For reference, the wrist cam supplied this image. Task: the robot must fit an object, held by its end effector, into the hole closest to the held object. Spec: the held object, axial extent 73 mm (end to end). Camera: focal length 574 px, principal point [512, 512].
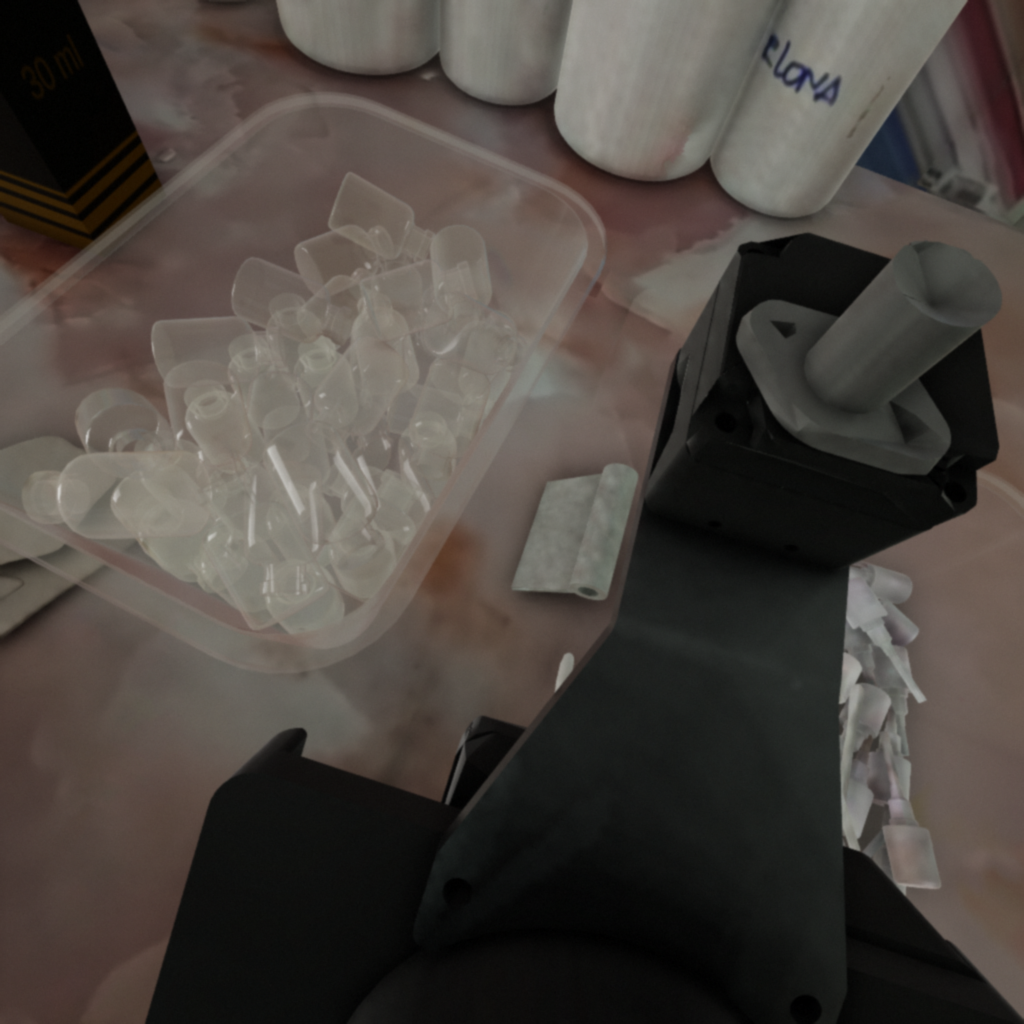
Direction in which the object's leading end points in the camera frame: [0.29, -0.91, 0.30]
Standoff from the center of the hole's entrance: 21.4 mm
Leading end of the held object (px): [570, 653]
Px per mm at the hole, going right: 3.1
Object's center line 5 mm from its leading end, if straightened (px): [565, 668]
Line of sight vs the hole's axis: 69°
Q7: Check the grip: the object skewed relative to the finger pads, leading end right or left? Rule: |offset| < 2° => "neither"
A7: neither
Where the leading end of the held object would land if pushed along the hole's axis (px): [587, 591]
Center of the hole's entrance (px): [588, 591]
